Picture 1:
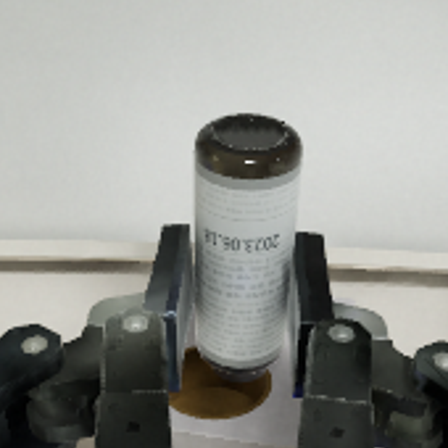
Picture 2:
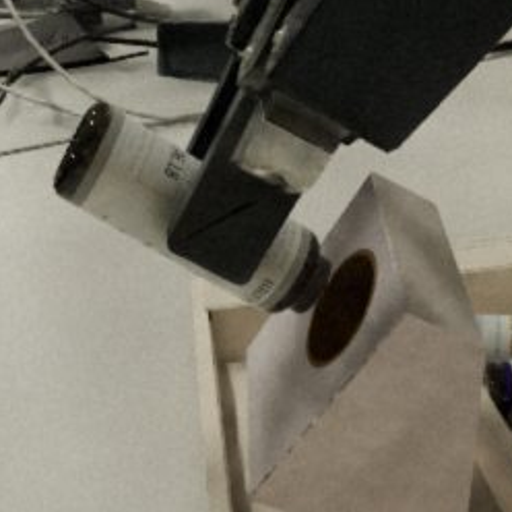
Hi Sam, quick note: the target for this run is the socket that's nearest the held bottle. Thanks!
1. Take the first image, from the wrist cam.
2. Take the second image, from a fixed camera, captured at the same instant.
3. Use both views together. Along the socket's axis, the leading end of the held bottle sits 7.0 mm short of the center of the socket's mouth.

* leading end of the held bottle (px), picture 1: [239, 361]
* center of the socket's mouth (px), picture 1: [214, 379]
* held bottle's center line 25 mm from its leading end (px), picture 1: [242, 290]
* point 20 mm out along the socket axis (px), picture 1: [214, 321]
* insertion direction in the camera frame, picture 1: [-0.07, 0.79, 0.61]
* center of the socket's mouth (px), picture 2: [339, 308]
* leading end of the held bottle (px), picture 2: [311, 286]
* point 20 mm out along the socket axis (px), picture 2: [271, 278]
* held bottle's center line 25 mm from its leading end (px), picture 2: [232, 239]
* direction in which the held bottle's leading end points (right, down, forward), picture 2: [0.84, 0.40, 0.36]
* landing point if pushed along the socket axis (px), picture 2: [334, 296]
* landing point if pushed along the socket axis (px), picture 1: [238, 380]
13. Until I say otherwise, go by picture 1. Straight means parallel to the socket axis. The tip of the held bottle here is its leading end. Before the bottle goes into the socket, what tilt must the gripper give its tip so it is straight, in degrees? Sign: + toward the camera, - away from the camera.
+6°
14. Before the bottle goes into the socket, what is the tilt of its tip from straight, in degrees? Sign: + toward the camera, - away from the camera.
-6°
